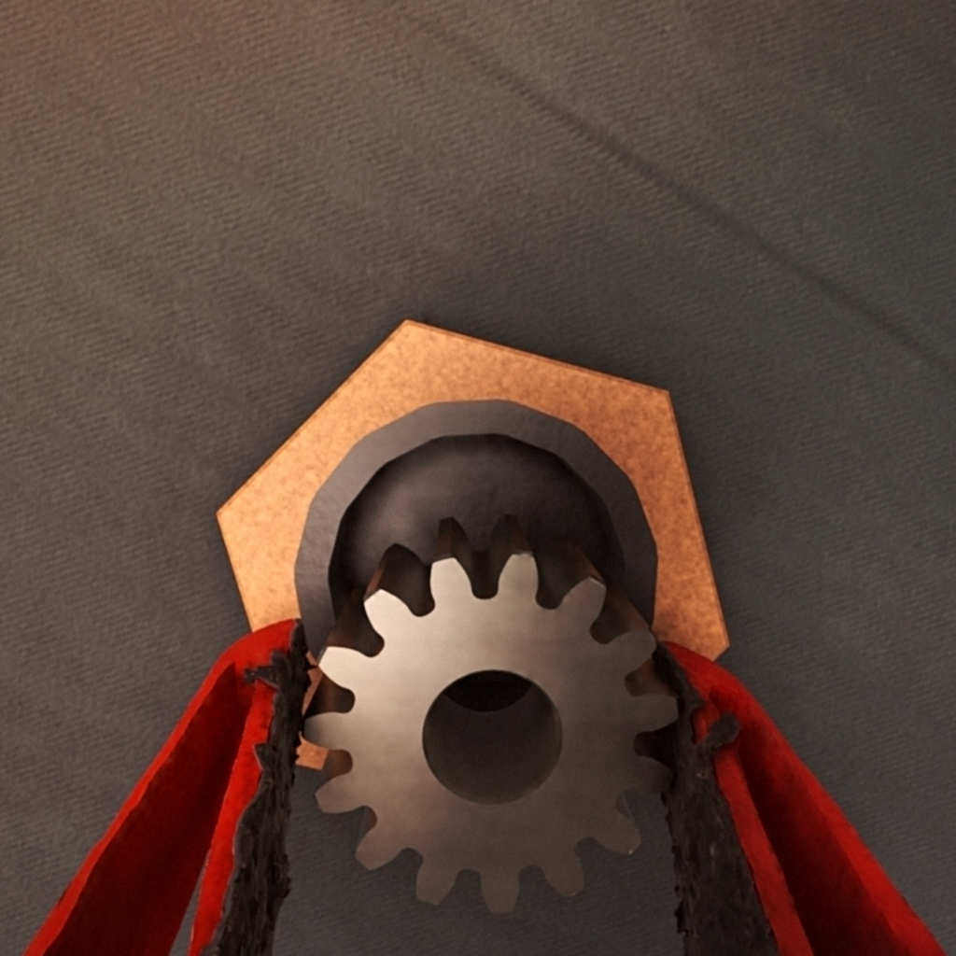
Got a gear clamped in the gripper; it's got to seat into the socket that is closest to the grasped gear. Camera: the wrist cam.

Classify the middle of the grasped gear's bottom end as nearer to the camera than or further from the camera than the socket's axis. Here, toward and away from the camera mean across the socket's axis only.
further
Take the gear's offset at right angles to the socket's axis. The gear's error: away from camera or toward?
Away from the camera.
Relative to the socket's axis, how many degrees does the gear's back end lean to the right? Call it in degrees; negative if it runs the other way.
0
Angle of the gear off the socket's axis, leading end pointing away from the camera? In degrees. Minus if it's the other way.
-1
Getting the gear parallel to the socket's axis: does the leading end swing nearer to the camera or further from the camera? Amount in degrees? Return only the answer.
1° further
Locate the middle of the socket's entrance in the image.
[477, 581]
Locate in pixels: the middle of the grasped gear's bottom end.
[485, 660]
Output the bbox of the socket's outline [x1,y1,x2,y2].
[329, 434, 624, 724]
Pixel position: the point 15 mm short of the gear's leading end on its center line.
[489, 700]
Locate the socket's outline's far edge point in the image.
[494, 723]
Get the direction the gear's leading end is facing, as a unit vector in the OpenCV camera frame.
[-0.02, -0.11, 0.99]
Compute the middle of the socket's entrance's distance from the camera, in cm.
12.3 cm
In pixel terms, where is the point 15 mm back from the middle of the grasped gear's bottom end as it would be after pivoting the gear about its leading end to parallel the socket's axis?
[490, 699]
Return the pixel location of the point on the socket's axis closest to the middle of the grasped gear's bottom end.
[478, 593]
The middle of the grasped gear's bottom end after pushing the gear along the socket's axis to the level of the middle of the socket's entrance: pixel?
[483, 644]
